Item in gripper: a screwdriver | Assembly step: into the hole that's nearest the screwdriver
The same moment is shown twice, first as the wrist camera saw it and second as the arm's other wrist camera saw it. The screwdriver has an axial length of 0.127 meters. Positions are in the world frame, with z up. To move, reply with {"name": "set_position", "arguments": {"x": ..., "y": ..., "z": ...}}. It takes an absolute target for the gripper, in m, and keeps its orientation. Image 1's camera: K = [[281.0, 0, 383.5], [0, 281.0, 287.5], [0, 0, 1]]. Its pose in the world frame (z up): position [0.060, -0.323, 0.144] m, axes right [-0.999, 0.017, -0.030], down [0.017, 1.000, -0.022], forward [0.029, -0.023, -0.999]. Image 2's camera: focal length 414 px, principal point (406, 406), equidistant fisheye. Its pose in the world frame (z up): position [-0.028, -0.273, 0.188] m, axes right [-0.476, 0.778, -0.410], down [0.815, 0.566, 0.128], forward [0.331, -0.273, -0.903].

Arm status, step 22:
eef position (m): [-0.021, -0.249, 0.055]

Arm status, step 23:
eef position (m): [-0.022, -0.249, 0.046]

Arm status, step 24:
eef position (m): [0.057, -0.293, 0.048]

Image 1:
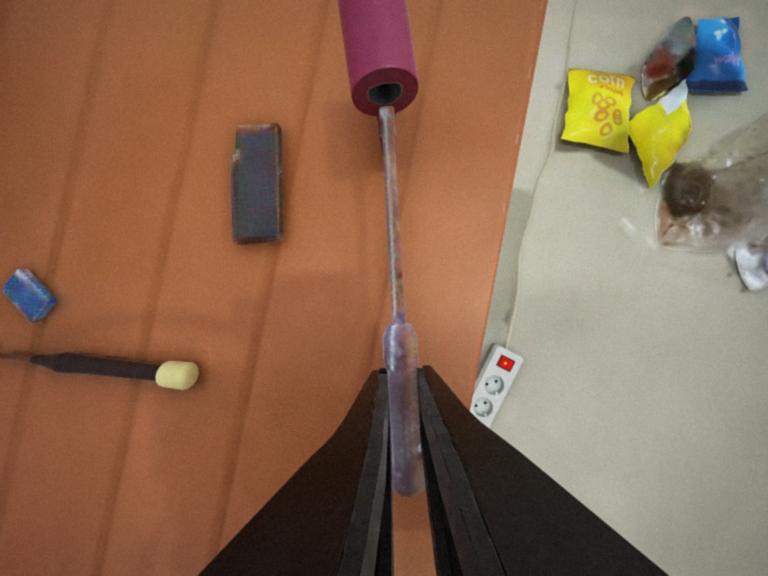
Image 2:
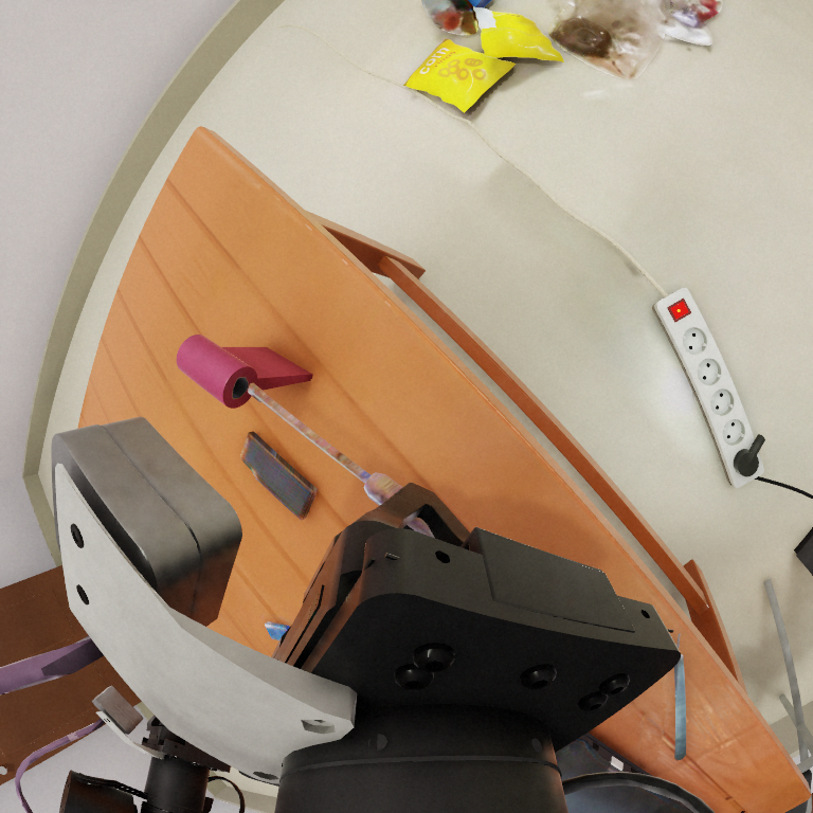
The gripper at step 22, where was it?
[-0.021, -0.249, 0.055]

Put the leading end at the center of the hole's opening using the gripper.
{"name": "set_position", "arguments": {"x": 0.057, "y": -0.294, "z": 0.053}}
